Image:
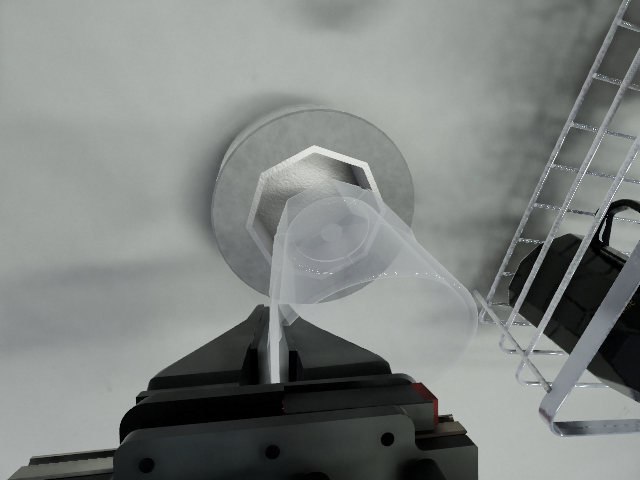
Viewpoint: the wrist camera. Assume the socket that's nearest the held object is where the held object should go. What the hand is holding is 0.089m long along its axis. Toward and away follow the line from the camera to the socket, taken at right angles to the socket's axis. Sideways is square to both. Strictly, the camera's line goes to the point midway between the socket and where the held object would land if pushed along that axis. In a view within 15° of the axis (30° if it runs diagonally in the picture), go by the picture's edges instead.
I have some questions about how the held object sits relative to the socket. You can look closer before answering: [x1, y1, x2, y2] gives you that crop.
[170, 50, 510, 390]
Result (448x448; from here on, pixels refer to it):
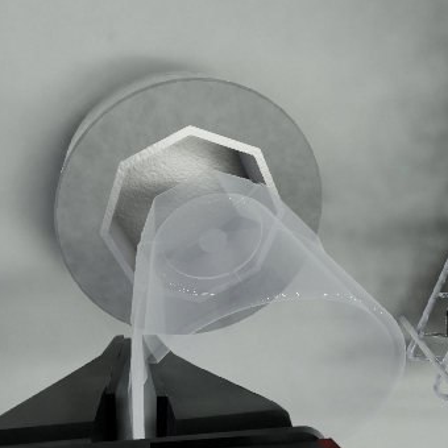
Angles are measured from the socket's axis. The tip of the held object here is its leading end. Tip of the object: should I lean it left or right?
Left.
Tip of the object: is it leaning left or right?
Right.
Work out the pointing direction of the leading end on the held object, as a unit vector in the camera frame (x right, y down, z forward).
[-0.17, -0.58, 0.80]
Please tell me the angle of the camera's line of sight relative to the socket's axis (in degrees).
23.5
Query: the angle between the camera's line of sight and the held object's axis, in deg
35.9
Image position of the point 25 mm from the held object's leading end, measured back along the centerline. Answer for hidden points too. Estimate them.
[223, 269]
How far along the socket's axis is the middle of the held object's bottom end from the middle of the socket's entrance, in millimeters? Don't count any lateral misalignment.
6.5 mm
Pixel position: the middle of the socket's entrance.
[195, 221]
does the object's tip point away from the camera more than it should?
no
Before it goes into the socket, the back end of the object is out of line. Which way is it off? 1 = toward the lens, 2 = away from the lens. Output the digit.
2
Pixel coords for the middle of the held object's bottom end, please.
[211, 236]
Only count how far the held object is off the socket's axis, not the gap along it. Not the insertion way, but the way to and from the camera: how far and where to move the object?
7.1 mm closer to the camera
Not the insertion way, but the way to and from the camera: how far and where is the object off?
7.1 mm too far from the camera
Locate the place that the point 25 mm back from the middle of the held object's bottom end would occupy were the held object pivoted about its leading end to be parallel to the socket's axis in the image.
[224, 259]
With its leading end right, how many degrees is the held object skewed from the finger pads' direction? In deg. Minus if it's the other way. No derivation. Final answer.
-3.3
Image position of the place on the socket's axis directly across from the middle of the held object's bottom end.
[198, 227]
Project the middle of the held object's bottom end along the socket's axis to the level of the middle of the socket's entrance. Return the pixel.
[208, 230]
